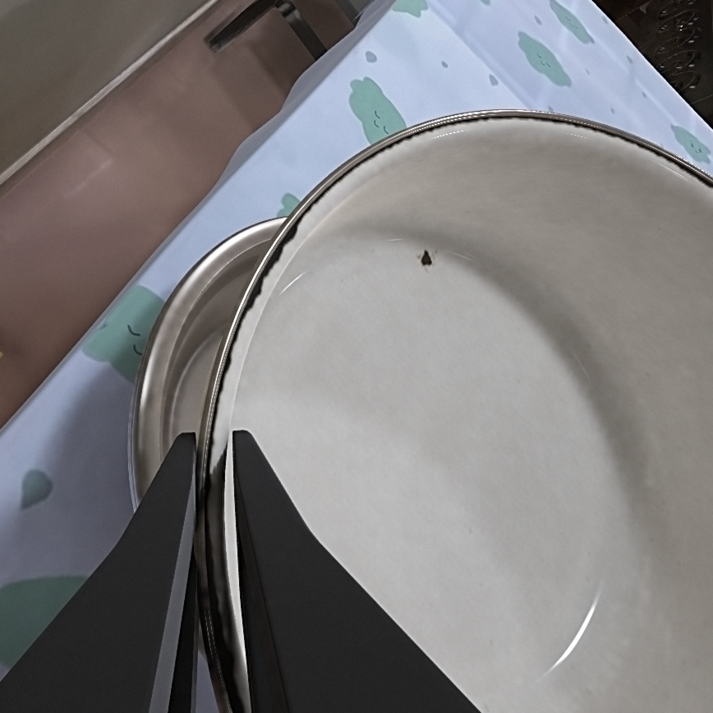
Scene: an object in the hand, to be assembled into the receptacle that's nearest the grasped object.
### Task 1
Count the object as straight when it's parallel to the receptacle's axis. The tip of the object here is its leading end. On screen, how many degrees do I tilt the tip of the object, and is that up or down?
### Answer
5.6°, down
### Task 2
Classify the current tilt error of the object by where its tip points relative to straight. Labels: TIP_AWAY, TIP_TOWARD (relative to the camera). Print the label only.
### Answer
TIP_AWAY
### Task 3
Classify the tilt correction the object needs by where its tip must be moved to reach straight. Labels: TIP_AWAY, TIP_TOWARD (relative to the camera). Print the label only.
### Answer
TIP_TOWARD
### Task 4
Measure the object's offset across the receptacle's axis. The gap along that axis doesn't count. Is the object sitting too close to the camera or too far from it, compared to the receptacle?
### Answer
Too close
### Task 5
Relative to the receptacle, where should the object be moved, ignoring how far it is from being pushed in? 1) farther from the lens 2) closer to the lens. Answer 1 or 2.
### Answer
1
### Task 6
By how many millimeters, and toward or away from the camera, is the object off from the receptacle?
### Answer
13.6 mm toward the camera.
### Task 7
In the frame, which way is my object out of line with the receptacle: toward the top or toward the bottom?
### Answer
bottom
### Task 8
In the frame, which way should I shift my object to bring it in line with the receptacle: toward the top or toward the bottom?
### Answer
top
